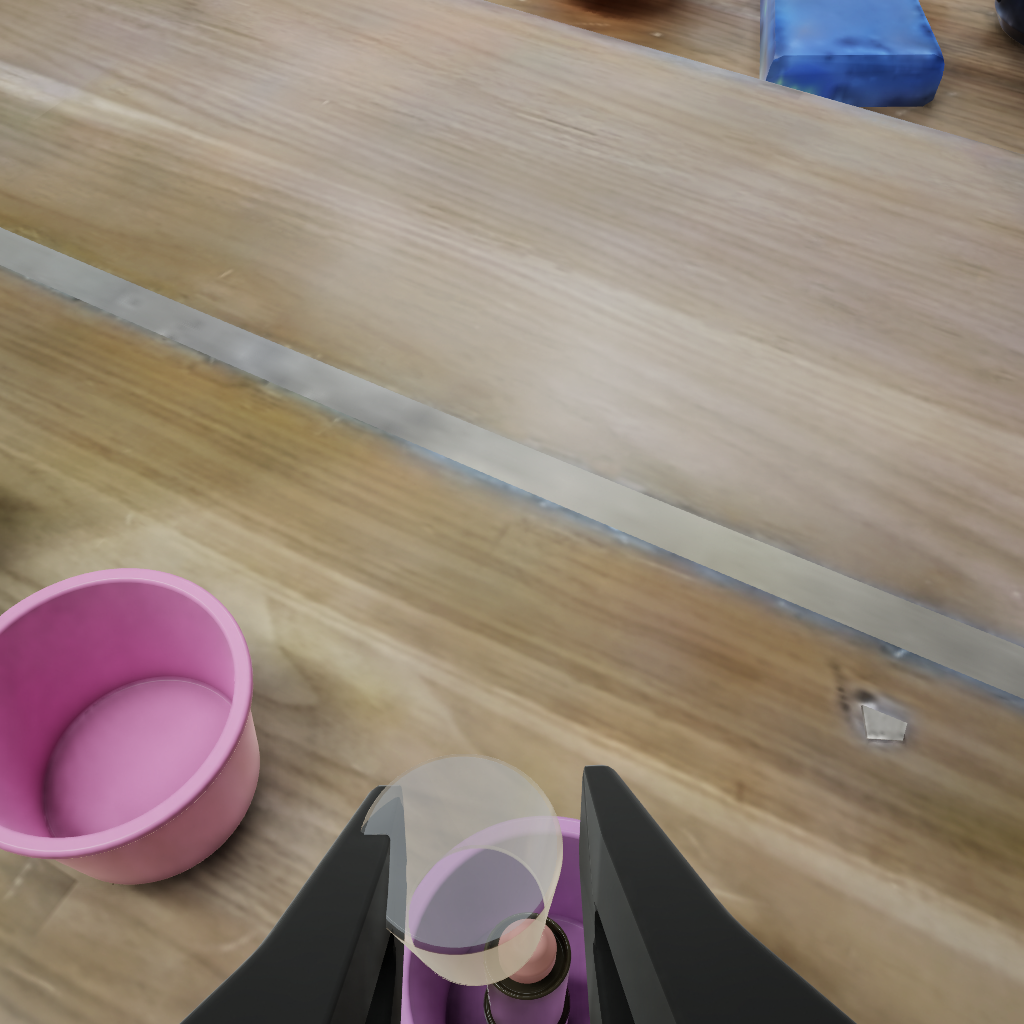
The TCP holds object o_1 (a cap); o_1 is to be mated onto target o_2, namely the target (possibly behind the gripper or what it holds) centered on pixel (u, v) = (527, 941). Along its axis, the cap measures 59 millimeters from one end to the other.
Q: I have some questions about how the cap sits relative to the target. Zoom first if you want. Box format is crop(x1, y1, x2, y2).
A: crop(330, 764, 590, 1024)
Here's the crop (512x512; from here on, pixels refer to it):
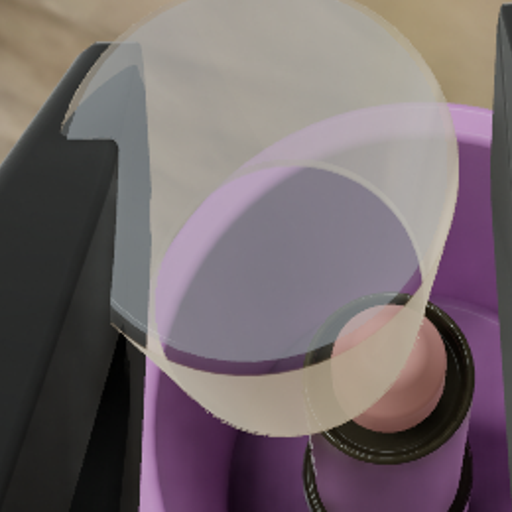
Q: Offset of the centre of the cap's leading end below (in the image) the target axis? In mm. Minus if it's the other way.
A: +4
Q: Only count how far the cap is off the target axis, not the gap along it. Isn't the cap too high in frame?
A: No
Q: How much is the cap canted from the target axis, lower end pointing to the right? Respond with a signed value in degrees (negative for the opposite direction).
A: -1
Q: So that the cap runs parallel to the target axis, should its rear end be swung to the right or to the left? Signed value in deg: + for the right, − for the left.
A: -1
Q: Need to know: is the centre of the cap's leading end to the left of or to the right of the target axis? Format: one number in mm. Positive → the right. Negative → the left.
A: -8
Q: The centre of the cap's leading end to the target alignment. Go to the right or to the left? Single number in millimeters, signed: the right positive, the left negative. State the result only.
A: +8
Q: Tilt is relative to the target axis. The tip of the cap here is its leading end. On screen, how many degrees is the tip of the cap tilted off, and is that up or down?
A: 9°, up
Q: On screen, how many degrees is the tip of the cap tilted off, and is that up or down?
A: 9°, up
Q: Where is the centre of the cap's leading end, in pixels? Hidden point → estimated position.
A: (289, 296)
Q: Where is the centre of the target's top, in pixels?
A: (388, 349)
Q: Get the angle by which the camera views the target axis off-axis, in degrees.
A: 13
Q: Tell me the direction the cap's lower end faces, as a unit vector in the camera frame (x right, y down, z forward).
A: [-0.02, 0.47, 0.88]
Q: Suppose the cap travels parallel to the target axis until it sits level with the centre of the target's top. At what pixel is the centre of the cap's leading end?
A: (298, 395)
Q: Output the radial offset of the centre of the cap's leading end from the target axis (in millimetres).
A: 9
